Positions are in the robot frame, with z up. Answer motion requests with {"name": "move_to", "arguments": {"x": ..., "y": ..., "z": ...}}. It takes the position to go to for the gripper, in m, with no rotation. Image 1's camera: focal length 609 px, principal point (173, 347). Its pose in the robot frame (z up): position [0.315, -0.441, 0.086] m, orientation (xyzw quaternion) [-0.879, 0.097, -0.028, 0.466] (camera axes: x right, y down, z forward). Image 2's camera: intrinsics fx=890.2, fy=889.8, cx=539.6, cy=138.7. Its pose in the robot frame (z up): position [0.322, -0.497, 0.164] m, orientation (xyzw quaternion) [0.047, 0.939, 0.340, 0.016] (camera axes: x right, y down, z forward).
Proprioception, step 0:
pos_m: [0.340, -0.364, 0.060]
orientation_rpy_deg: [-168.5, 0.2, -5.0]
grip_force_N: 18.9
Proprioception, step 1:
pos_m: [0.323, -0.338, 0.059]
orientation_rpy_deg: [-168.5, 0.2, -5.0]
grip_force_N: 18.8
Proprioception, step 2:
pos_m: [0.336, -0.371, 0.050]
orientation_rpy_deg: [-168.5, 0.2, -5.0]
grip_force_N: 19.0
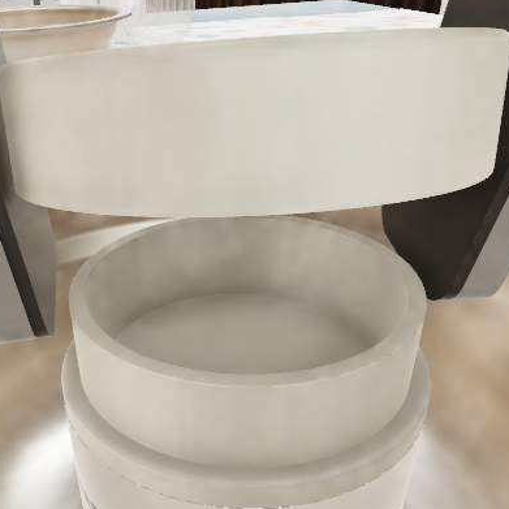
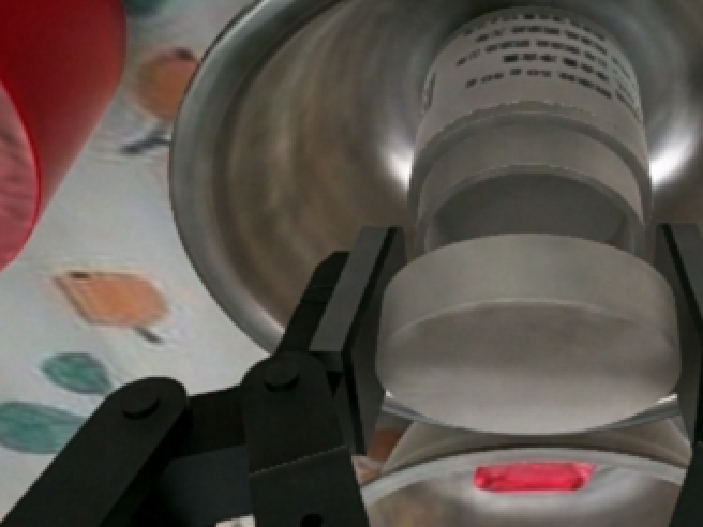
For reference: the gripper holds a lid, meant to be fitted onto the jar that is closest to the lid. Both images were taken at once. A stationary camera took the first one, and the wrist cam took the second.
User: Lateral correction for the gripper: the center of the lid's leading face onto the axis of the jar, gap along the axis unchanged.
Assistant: {"name": "move_to", "arguments": {"x": 0.336, "y": -0.373, "z": 0.050}}
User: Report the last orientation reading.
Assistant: [-168.5, 0.2, -5.0]
